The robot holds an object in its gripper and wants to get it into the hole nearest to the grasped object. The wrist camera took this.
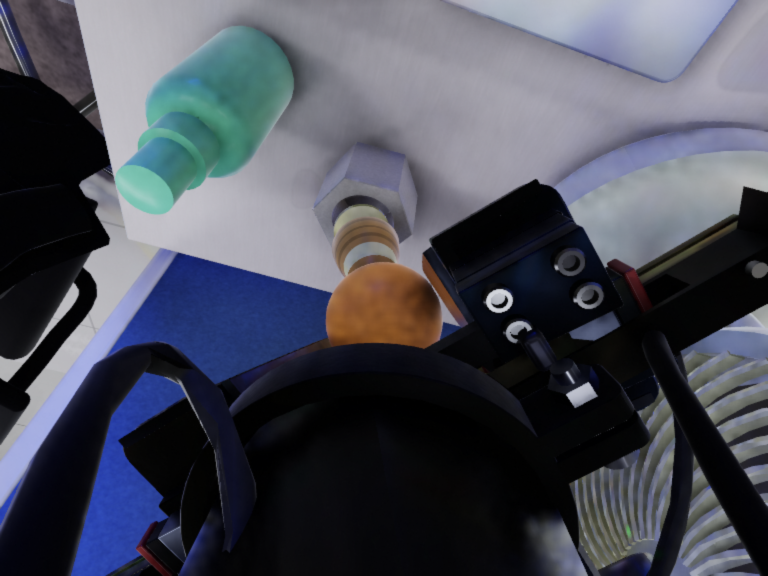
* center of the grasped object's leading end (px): [361, 230]
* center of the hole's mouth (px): [362, 222]
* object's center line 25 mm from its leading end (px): [366, 251]
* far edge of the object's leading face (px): [356, 254]
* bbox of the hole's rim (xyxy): [331, 195, 393, 246]
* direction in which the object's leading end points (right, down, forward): [-0.15, -0.53, 0.83]
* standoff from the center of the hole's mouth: 7.1 mm
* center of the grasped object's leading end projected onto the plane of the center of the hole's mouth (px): [363, 222]
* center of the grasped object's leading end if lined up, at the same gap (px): [360, 230]
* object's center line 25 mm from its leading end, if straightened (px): [353, 260]

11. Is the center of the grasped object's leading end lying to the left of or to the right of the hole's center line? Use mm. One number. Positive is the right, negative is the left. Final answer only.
0.5

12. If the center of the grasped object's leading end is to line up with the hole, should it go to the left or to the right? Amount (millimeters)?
0.5 mm left

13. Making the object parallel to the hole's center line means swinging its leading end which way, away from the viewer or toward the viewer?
toward

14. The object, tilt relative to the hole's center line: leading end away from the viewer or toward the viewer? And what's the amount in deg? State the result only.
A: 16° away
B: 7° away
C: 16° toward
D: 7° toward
A

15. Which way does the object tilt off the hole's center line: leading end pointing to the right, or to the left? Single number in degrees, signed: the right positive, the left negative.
-12
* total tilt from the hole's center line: 20°
